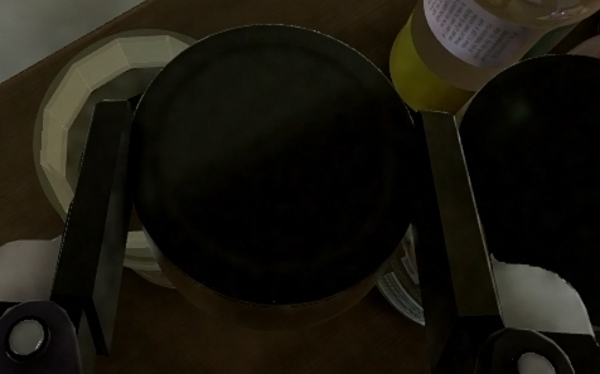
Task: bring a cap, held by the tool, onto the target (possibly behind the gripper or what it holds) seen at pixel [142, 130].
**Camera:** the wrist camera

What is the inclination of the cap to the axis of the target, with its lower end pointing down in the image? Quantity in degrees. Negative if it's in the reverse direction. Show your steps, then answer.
Lower end at [268, 188]
20 mm back along its center line: [271, 149]
If it were straight, that would be at [271, 168]
The difference has a component of 19.7 px up in the image
At about 5.47 px/mm, that's 19.7 / 5.47 = 3.6 mm
Its tail end leans asin(3.6 / 20) = 10° that way, so its lower end points down in the image
Answer: 10
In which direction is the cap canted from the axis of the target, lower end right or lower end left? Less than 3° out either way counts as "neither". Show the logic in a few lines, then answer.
Lower end at [268, 188]
20 mm back along its center line: [271, 149]
If it were straight, that would be at [271, 168]
The difference has a component of 1.2 px right
At about 5.43 px/mm, that's 1.2 / 5.43 = 0.2 mm
Its tail end leans asin(0.2 / 20) = 1° that way, so its lower end points left
Answer: neither
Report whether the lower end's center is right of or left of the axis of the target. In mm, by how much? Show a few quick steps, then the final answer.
Lower end at [268, 188], target at [142, 130]
Gap along the axis ≈ 8.3 mm
Pushed straight on, it lands at [268, 195]
Its miss has a component of 126.2 px right
Scale that way ≈ 4.44 px/mm
Offset = 126.2 / 4.44 = 28.4 mm
Answer: right, 28.4 mm
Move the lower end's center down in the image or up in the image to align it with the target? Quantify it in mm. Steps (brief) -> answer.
Lower end at [268, 188], target at [142, 130]
Gap along the axis ≈ 8.3 mm
Pushed straight on, it lands at [268, 195]
Its miss has a component of 66.2 px down in the image
Scale that way ≈ 4.5 px/mm
Offset = 66.2 / 4.5 = 14.7 mm
Answer: up, 14.7 mm
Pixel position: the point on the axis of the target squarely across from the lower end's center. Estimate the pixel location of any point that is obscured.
[136, 121]
